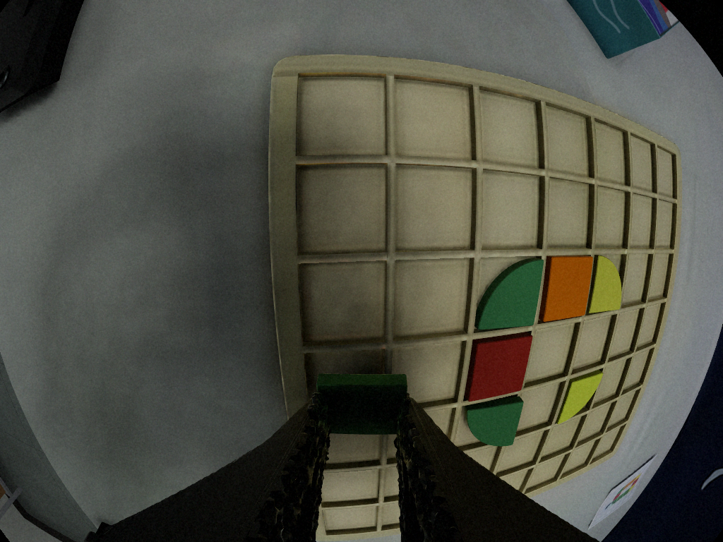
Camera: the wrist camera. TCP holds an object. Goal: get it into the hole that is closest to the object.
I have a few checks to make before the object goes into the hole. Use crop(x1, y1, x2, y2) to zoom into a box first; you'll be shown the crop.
crop(260, 310, 470, 520)
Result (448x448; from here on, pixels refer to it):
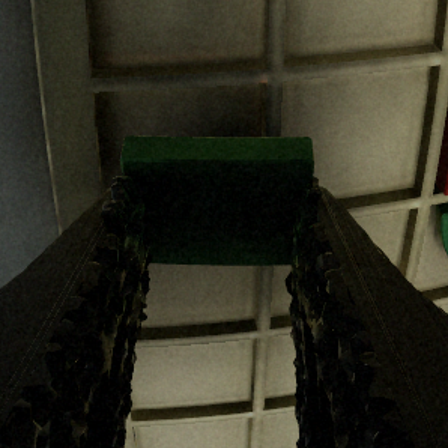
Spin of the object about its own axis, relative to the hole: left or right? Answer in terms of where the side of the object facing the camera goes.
left
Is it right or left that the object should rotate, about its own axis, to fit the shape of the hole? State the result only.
right
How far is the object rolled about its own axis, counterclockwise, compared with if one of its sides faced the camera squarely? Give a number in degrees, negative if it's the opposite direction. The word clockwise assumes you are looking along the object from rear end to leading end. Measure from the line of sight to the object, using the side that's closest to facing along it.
3
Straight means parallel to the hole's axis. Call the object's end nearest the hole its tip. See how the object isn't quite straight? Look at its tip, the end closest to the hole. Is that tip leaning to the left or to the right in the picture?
Right
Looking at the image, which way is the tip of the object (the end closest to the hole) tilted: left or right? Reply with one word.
right
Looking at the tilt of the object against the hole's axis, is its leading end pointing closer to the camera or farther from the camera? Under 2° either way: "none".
closer
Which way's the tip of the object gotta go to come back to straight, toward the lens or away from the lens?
Away
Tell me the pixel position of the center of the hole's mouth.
x=182, y=162
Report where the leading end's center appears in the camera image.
x=220, y=194
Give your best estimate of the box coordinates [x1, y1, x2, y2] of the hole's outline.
[90, 82, 267, 230]
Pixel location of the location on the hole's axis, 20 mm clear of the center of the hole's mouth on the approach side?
x=192, y=239
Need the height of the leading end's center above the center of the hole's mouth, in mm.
10.1 mm
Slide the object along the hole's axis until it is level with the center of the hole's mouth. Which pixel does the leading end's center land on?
x=212, y=159
